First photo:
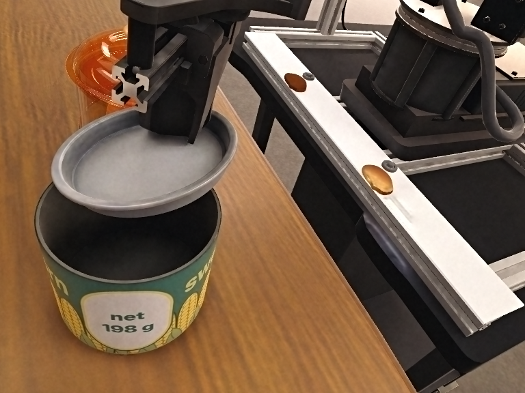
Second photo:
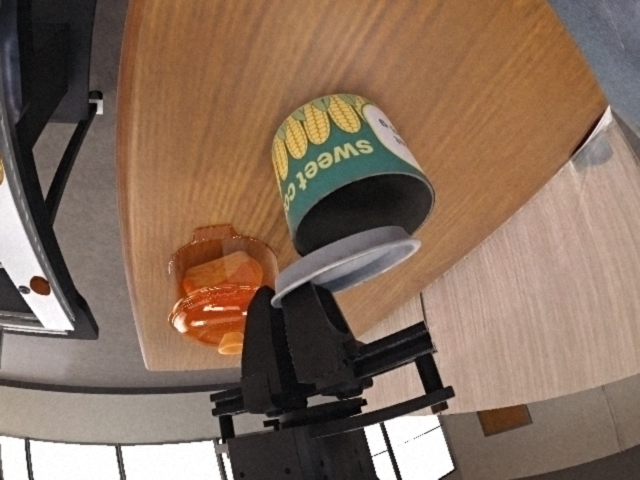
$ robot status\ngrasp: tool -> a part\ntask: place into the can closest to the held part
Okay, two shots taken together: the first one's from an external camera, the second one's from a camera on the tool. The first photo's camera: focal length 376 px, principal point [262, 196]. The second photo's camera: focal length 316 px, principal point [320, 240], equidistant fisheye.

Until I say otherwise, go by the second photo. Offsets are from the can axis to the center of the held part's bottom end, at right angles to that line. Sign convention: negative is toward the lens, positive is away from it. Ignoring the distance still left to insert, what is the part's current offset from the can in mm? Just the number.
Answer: 3.2
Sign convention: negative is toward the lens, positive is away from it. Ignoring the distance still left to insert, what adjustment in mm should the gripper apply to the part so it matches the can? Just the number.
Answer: -3.2
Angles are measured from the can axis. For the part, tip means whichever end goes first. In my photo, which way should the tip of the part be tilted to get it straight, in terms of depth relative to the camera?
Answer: Away from the camera
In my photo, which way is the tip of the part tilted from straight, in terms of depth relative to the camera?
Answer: Toward the camera
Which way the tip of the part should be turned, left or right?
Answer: It should be turned to the right.
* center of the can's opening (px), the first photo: [134, 208]
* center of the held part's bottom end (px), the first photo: [152, 163]
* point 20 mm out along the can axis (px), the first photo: [133, 168]
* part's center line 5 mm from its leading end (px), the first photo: [149, 153]
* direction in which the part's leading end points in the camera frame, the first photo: [0.04, 0.75, 0.67]
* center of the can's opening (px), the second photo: [366, 225]
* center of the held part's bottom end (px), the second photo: [340, 259]
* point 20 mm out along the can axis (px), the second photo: [382, 264]
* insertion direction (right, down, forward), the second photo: [-0.25, -0.81, 0.53]
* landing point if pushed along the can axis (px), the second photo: [334, 241]
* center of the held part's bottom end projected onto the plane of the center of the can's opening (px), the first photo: [152, 181]
